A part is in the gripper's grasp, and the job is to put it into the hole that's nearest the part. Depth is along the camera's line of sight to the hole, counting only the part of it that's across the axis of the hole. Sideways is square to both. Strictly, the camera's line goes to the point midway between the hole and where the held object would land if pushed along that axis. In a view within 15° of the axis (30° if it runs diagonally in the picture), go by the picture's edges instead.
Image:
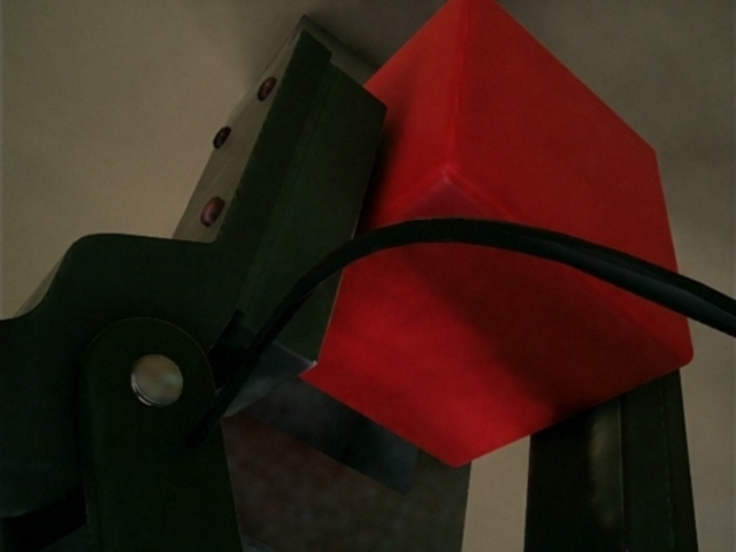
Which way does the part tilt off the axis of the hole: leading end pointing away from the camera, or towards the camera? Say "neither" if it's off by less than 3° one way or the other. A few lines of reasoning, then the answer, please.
If it were straight, the part would be seen about 46° from end-on
It's seen about 50° from end-on
Its tail end leans 50 - 46 = 4° away from the camera, so its leading end points towards the camera
Final answer: Towards
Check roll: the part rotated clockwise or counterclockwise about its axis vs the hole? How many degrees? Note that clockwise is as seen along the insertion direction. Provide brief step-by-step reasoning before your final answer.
Across its leading end, its midline runs from (264, 235) to (462, 364)
Matched to the hole, that would run from (265, 233) to (462, 367)
So it's rolled about 2° counterclockwise
Final answer: 2° counterclockwise
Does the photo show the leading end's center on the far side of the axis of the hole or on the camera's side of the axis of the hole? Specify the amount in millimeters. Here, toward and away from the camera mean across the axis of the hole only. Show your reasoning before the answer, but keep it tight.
Leading end at (369, 304), hole at (332, 336)
Gap along the axis ≈ 17.5 mm
Pushed straight in, it lands at (322, 342)
Its miss has a component of 12.5 px towards the camera
Scale that way ≈ 3.58 px/mm
Offset = 12.5 / 3.58 = 3.5 mm
Final answer: 3.5 mm to the camera's side
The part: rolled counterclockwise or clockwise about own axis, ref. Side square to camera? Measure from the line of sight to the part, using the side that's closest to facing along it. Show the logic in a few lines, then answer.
Across its leading end, its midline runs from (264, 235) to (462, 364)
Square to the camera, that would run from (295, 200) to (445, 409)
So it's rolled about 31° counterclockwise
Final answer: Counterclockwise
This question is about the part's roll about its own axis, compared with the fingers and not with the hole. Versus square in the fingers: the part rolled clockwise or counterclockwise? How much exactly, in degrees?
0°
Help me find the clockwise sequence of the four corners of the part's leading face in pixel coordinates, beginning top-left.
(293, 152), (468, 278), (454, 472), (226, 342)
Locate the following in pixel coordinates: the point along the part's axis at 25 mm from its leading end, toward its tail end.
(461, 238)
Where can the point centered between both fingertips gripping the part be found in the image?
(475, 213)
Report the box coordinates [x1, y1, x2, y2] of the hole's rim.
[181, 191, 442, 498]
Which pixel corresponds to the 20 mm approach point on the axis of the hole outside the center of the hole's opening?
(388, 292)
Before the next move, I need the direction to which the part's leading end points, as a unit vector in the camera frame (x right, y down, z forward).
[-0.62, 0.47, 0.62]
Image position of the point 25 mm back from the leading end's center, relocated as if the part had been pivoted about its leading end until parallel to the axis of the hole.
(453, 237)
